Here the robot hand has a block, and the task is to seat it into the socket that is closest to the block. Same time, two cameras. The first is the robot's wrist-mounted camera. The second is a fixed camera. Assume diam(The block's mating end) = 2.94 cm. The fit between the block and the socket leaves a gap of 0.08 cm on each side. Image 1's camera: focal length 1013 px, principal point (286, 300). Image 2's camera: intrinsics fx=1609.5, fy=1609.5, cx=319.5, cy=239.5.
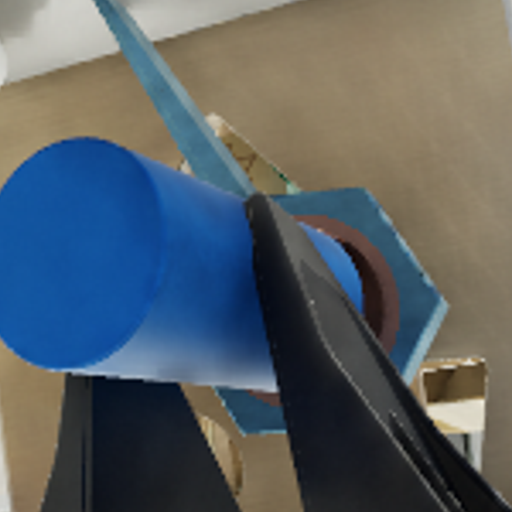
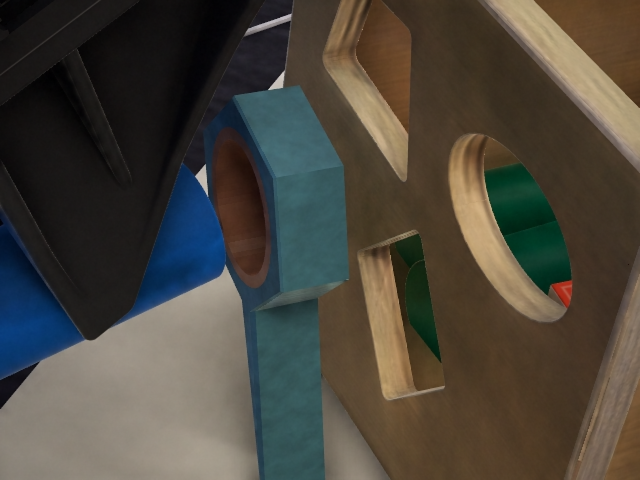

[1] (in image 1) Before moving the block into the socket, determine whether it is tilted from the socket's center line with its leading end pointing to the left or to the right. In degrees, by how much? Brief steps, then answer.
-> Leading end at (286, 308)
50 mm back along its center line: (114, 263)
If it were straight, that would be at (192, 287)
The difference has a component of 81.7 px to the left
At about 7.22 px/mm, that's 81.7 / 7.22 = 11.3 mm
Its rear end leans asin(11.3 / 50) = 13° that way, so its leading end points to the right
=> right, 13°
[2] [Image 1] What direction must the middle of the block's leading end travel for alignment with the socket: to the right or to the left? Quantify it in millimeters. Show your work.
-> Leading end at (286, 308), socket at (301, 311)
Gap along the axis ≈ 11.6 mm
Pushed straight in, it lands at (301, 311)
Its miss has a component of 0.2 px to the right
Scale that way ≈ 5.21 px/mm
Offset = 0.2 / 5.21 = 0.0 mm
=> 0.0 mm
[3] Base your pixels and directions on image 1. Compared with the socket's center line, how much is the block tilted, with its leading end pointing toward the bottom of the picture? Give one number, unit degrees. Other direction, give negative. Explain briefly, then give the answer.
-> Leading end at (286, 308)
50 mm back along its center line: (114, 263)
If it were straight, that would be at (192, 287)
The difference has a component of 26.5 px toward the top of the picture
At about 7.66 px/mm, that's 26.5 / 7.66 = 3.5 mm
Its rear end leans asin(3.5 / 50) = 4° that way, so its leading end points toward the bottom of the picture
=> 4
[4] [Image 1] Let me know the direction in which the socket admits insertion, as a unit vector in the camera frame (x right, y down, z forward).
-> [0.24, 0.06, 0.97]
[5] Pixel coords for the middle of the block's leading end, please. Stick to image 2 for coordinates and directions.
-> (191, 216)
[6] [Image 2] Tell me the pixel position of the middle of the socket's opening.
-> (240, 207)
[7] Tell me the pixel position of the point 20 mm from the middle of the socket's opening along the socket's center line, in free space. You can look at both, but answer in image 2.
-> (155, 223)
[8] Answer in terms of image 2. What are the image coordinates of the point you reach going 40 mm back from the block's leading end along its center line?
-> (29, 288)
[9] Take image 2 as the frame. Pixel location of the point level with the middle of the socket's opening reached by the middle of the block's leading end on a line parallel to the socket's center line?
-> (240, 207)
